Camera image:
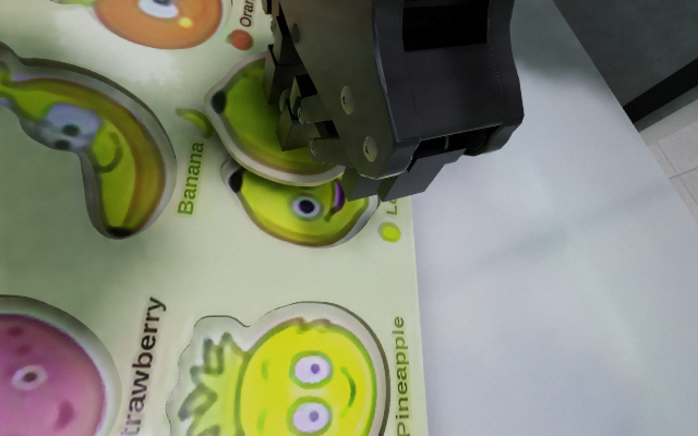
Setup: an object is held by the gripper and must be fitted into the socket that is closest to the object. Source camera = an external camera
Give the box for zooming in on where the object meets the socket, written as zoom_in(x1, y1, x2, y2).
zoom_in(130, 0, 440, 310)
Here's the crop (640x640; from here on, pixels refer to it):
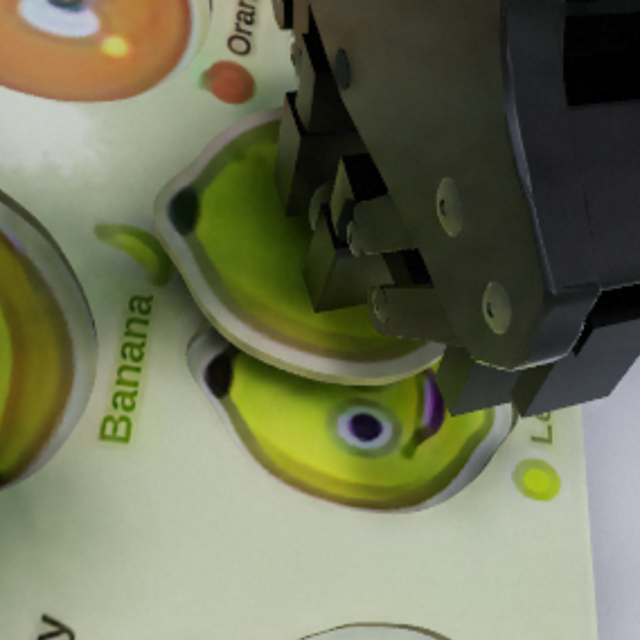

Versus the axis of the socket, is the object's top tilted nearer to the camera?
Yes

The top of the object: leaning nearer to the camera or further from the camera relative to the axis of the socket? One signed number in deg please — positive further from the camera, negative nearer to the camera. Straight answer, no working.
-9.2

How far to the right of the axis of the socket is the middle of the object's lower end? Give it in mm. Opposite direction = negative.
-13.2

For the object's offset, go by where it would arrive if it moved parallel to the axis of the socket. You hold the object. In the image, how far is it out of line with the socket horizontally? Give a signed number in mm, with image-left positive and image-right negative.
+13.2 mm

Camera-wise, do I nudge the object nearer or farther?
nearer
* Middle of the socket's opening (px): (365, 375)
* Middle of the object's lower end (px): (339, 247)
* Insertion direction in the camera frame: [-0.35, 0.37, 0.86]
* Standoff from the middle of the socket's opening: 11.2 mm
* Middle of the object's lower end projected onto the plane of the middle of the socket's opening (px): (325, 283)
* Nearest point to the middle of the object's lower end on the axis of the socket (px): (383, 344)
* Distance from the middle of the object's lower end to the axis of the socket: 19.0 mm
